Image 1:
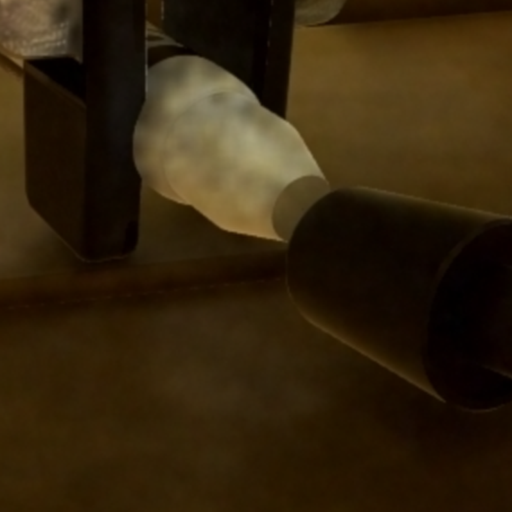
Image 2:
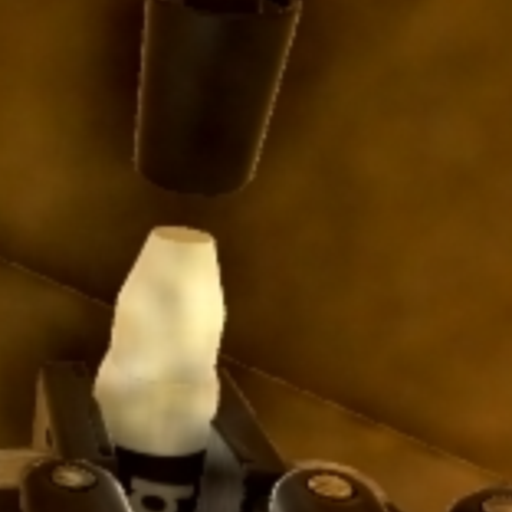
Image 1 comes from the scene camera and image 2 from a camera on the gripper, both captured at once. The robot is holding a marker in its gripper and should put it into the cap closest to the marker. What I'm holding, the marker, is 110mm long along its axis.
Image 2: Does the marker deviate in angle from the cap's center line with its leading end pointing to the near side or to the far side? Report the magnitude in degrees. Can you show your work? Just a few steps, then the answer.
Leading end at [182, 234]
30 mm back along its center line: [148, 436]
If it were straight, that would be at [149, 416]
The difference has a component of 22.8 px to the near side
At about 4.0 px/mm, that's 22.8 / 4.0 = 5.7 mm
Its rear end leans asin(5.7 / 30) = 11° that way, so its leading end points to the far side
Answer: far side, 11°
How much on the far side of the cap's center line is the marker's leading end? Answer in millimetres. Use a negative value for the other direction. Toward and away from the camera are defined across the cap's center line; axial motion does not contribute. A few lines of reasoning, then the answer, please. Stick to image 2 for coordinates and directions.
Image 2: leading end at [182, 234], cap at [192, 169]
Image 1: leading end at [302, 209], cap at [343, 257]
Let g be the gap along the axis, d the offset away from image 2's camera, and s the offset to the right in image 2
s ≈ 0.3 mm
In image 2 it looks 8.6 mm out along the axis: 0.93 g - 0.38 d = 8.6
In image 1 it looks -3.3 mm across the axis (down is positive): 0.97 d + 0.24 s = -3.3
Solving: g = 7.8 mm, d = -3.5 mm
Answer: -3.5
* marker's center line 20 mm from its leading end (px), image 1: [210, 144]
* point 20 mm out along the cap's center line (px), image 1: [237, 216]
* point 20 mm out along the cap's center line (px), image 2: [168, 300]
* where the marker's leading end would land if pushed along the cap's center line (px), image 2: [192, 180]
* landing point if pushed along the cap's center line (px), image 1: [347, 224]
